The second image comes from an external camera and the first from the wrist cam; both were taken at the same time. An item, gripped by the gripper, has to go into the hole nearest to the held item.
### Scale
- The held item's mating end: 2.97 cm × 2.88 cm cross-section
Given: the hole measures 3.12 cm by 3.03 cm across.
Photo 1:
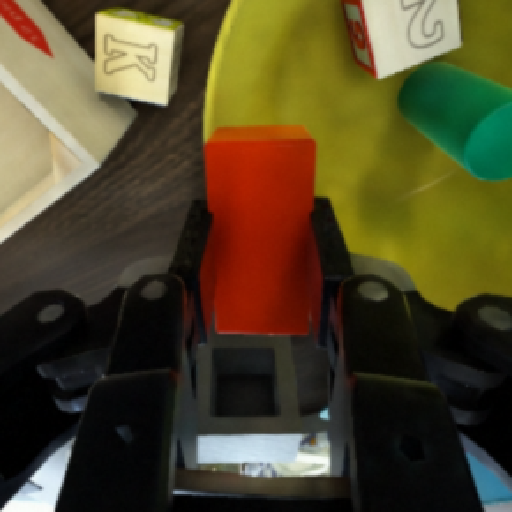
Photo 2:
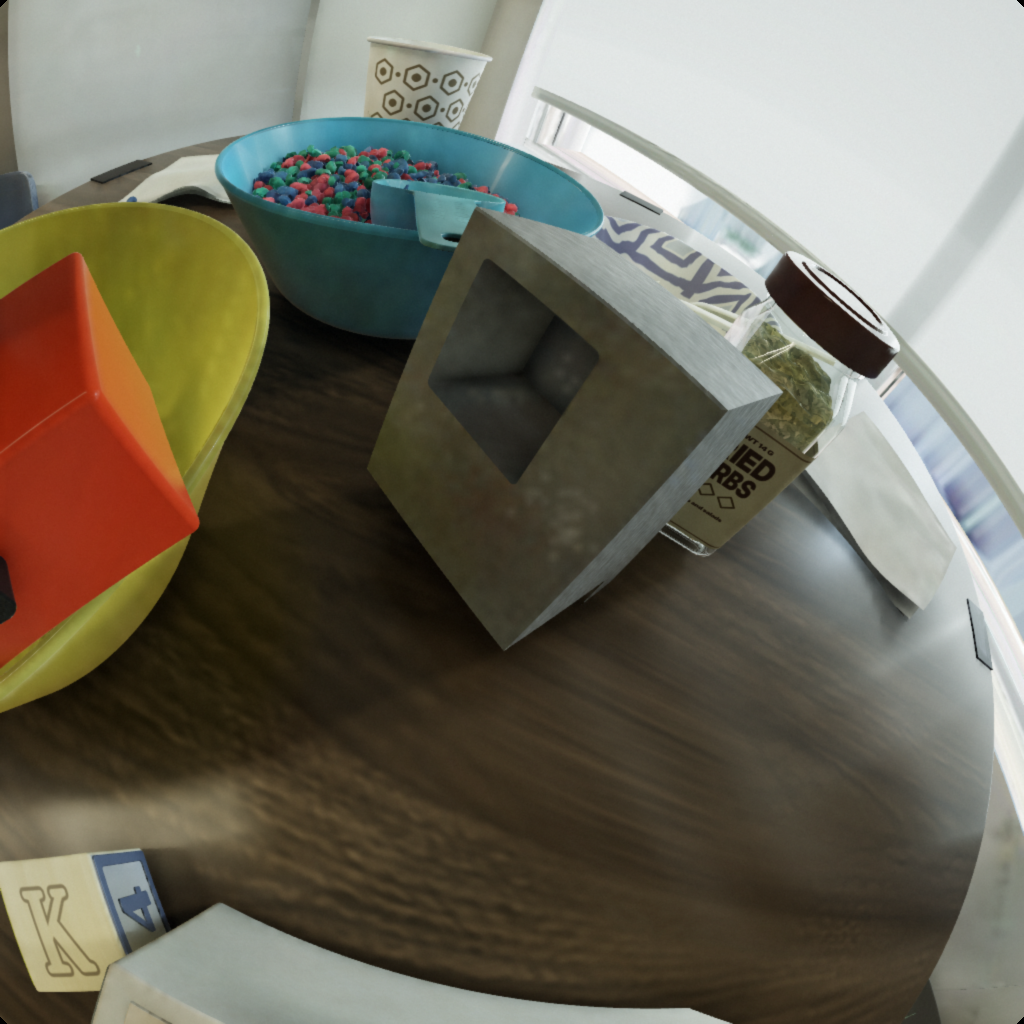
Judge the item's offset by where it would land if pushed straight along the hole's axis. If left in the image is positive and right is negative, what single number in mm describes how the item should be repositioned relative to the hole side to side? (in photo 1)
+7.6 mm
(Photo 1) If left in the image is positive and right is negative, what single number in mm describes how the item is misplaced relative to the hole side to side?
-7.6 mm
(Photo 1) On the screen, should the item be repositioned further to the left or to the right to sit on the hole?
It should be repositioned further to the left.
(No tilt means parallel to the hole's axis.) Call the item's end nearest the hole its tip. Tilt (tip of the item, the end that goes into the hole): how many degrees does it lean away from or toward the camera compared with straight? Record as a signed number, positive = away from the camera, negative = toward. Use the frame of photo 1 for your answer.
-23°
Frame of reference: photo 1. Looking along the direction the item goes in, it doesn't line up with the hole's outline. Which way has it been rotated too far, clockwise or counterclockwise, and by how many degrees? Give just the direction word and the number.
clockwise 4
